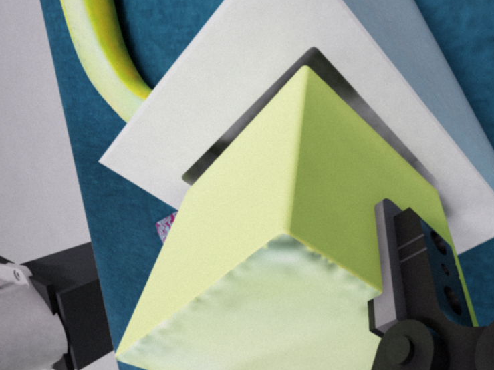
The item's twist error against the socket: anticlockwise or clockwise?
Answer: The twist error is anticlockwise.

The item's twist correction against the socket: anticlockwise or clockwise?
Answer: The twist correction is clockwise.

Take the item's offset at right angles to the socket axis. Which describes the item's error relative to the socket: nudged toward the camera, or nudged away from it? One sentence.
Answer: It's nudged away from the camera.

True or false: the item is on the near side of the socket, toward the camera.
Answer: False

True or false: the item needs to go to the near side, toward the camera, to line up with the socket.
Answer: True
